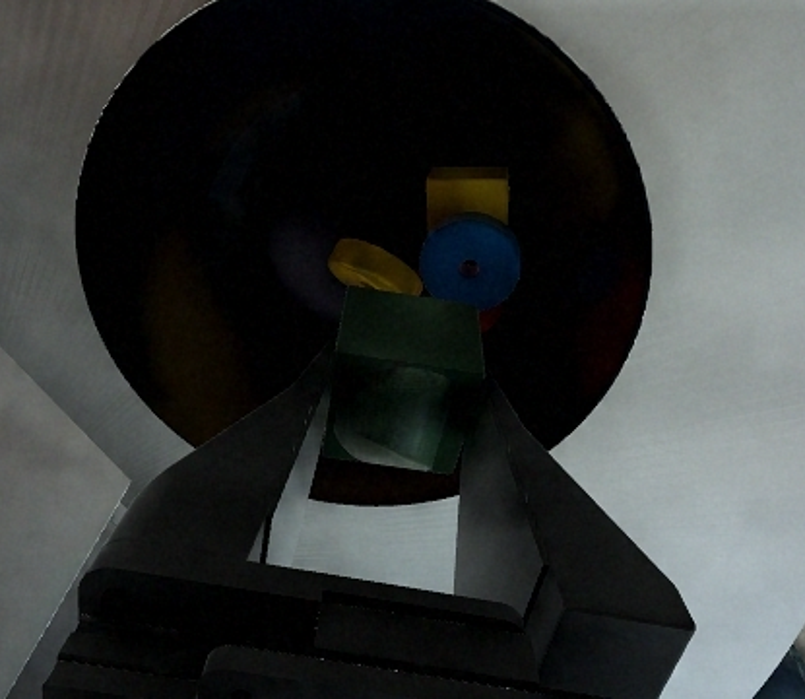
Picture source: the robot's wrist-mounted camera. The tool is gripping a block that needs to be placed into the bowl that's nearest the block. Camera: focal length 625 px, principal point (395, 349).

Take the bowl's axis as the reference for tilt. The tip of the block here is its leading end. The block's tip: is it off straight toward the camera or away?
Toward, by 7°.
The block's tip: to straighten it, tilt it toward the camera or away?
Away, by 7°.
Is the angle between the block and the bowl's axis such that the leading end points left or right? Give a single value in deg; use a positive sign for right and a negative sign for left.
-1
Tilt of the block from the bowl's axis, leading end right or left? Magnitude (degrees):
Left, 1°
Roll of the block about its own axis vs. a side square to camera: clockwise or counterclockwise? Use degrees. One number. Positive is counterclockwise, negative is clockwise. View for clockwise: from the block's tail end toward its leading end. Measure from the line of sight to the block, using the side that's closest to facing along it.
-7
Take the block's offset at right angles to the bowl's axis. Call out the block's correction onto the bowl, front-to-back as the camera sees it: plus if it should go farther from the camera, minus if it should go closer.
-8.3 mm
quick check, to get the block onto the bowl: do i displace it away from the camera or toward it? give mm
toward the camera, 8.3 mm
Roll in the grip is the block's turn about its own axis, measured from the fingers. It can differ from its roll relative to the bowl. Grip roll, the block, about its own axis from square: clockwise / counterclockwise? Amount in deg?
Counterclockwise, 1°
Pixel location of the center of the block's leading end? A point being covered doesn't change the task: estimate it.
(402, 346)
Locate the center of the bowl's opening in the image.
(360, 299)
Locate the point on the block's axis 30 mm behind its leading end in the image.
(398, 417)
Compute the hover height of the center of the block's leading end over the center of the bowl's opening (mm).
10.9 mm
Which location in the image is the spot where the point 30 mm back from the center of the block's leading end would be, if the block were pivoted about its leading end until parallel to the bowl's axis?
(398, 406)
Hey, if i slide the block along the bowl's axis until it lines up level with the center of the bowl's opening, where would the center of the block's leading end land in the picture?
(403, 329)
